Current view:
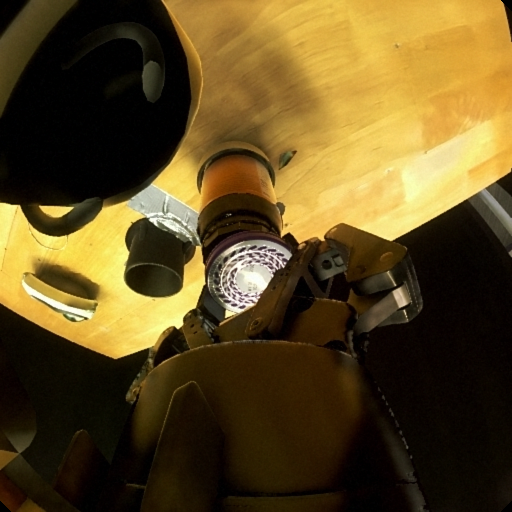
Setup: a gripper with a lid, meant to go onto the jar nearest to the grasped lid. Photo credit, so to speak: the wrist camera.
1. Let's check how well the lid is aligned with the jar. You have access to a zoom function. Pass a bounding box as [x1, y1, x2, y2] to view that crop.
[200, 200, 390, 390]
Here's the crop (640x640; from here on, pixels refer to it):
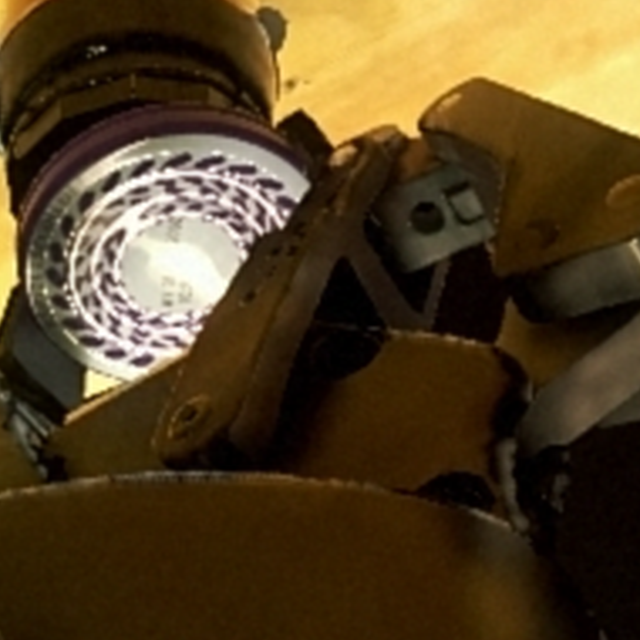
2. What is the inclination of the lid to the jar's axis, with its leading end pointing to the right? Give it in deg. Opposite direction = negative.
-4
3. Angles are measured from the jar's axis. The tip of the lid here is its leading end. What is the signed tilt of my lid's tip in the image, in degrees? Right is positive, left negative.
-4°
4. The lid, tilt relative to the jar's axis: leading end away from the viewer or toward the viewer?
away
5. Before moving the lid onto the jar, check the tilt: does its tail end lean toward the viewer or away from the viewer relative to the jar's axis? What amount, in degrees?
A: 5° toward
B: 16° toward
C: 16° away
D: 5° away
B
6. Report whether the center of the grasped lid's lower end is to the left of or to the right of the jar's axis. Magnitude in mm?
right, 6 mm
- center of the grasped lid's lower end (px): [175, 245]
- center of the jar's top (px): [143, 199]
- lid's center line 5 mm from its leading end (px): [178, 259]
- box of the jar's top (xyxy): [10, 100, 275, 277]
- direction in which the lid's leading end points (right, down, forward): [-0.15, -0.52, 0.84]
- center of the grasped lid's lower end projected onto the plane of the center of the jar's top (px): [169, 193]
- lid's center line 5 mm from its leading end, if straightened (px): [177, 264]
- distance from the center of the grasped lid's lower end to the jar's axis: 6 mm
